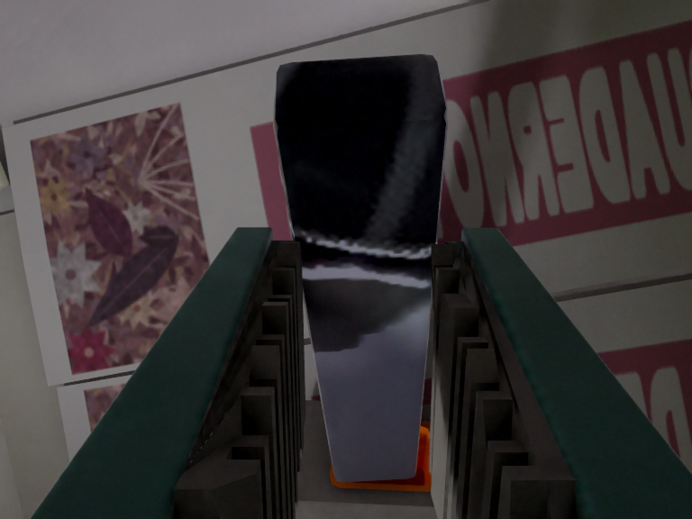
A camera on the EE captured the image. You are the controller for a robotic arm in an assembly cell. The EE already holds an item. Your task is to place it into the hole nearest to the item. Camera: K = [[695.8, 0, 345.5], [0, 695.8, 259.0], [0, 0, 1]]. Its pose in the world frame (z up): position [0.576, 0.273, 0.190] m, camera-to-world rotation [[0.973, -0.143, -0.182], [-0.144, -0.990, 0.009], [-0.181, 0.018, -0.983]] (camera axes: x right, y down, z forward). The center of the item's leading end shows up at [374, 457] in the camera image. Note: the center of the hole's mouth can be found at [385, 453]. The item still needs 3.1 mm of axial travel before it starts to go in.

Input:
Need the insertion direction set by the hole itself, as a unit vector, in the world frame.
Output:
[-0.20, -0.59, -0.78]

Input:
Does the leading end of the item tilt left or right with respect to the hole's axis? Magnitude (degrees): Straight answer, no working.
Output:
Right, 1 deg

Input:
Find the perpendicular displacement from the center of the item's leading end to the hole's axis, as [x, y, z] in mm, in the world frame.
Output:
[2.3, 1.2, -1.5]

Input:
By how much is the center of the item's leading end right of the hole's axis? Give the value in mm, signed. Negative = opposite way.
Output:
-2.2

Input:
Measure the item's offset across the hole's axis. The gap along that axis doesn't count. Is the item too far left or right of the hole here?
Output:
left

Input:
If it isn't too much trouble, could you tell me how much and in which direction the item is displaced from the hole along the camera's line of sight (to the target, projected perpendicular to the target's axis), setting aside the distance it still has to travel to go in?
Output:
2.0 mm toward the camera

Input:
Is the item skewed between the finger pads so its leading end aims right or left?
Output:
Right

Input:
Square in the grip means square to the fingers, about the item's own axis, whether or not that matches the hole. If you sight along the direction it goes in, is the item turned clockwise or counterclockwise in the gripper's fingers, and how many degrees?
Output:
Counterclockwise, 3 degrees

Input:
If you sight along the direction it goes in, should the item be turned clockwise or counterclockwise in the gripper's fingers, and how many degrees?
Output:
Clockwise, 3 degrees

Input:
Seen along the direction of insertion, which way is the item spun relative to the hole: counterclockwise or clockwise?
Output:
It's spun counterclockwise.

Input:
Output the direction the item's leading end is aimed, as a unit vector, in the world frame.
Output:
[-0.18, -0.60, -0.78]

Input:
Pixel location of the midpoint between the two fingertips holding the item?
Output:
[366, 329]

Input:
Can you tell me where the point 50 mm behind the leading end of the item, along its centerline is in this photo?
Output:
[368, 322]

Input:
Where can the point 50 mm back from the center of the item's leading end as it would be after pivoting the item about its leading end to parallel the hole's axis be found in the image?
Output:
[372, 323]

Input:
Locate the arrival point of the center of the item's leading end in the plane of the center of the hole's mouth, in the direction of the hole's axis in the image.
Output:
[374, 463]

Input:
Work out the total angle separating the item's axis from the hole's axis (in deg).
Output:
1 deg
